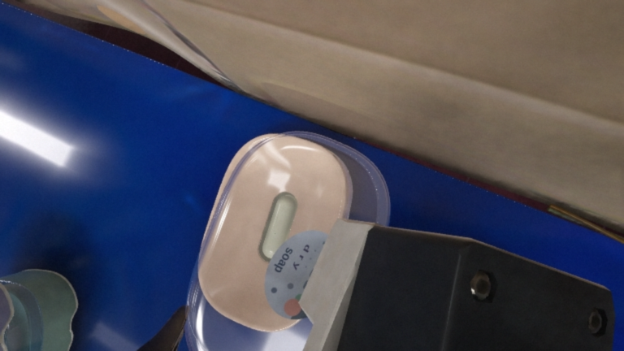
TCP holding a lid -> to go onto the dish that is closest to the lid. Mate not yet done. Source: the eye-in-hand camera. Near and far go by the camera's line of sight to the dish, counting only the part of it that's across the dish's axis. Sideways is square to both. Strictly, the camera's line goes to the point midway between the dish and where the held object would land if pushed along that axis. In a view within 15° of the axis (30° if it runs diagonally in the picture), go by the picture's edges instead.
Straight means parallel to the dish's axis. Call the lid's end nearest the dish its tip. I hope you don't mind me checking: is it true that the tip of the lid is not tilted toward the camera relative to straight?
Yes
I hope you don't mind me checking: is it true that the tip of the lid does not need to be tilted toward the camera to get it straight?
No
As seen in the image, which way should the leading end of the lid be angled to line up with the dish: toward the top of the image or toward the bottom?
bottom
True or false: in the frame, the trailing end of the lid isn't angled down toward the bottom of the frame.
False
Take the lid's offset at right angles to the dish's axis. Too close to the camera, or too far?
Too close.
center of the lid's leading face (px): (291, 252)
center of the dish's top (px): (269, 229)
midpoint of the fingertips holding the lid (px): (265, 332)
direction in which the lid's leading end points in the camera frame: [-0.26, 0.01, 0.97]
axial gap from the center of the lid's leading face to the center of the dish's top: 25.0 mm
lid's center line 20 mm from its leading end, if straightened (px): (281, 258)
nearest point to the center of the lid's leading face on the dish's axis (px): (255, 232)
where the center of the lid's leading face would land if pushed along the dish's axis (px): (300, 246)
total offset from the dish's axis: 23.9 mm
